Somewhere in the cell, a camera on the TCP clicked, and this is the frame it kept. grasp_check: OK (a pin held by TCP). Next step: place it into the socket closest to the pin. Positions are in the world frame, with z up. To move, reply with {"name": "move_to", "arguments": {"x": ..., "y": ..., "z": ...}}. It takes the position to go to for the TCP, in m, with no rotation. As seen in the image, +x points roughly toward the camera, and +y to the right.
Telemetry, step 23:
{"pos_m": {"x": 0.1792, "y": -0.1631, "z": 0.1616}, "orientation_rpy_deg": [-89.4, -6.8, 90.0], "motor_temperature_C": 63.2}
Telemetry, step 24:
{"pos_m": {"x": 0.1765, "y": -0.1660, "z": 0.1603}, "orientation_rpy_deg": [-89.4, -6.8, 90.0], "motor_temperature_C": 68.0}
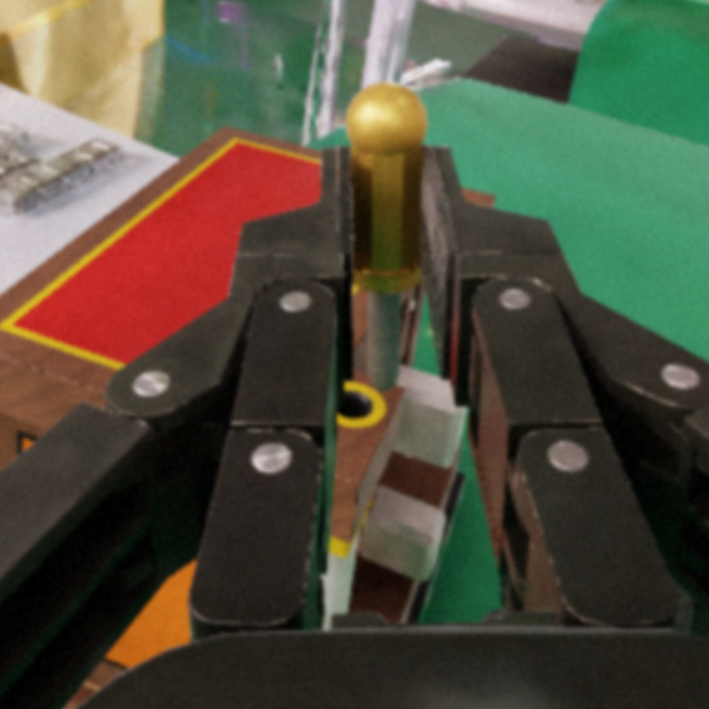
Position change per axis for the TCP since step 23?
{"x": -0.0027, "y": -0.0029, "z": -0.0013}
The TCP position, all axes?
{"x": 0.1765, "y": -0.1660, "z": 0.1603}
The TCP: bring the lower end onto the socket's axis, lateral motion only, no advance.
{"name": "move_to", "arguments": {"x": 0.1731, "y": -0.1709, "z": 0.1603}}
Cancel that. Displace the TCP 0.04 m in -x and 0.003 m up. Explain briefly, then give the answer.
Now at {"x": 0.1765, "y": -0.1660, "z": 0.1603}
Move by {"x": -0.0400, "y": 0.0000, "z": 0.0030}
x: 0.1765 - 0.0400 = 0.1365
y: -0.1660 + 0.0000 = -0.1660
z: 0.1603 + 0.0030 = 0.1633
Answer: {"name": "move_to", "arguments": {"x": 0.1365, "y": -0.1660, "z": 0.1633}}
